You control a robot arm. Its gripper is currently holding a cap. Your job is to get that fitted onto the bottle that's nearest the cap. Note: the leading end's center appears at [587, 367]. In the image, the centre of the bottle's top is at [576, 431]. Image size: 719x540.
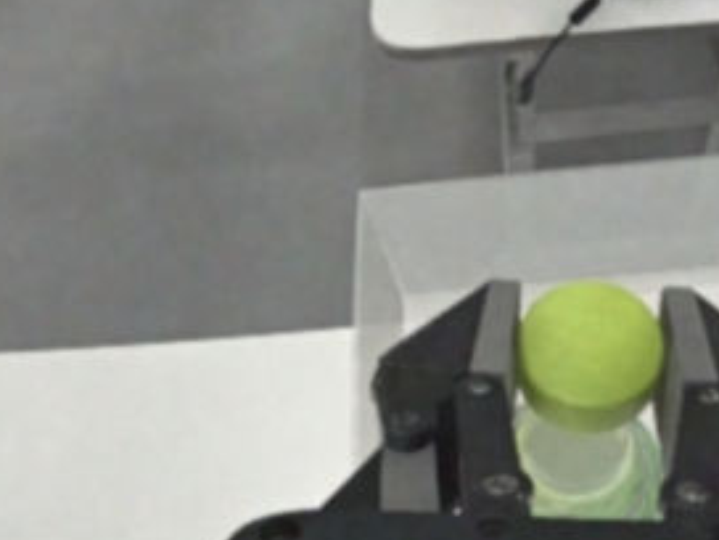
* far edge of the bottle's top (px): [582, 382]
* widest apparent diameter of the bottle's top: 107 px
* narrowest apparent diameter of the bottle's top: 99 px
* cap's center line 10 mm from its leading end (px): [590, 346]
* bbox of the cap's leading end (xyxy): [515, 305, 659, 434]
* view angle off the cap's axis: 26 degrees
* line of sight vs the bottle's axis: 21 degrees
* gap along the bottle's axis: 30 mm
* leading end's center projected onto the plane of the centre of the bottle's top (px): [580, 420]
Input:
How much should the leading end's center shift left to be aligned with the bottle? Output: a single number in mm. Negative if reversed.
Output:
1
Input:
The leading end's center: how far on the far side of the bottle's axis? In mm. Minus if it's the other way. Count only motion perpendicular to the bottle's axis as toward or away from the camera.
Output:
3
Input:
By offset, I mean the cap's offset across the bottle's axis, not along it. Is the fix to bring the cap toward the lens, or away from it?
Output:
Toward the lens, 3 mm.
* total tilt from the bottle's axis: 1 degree
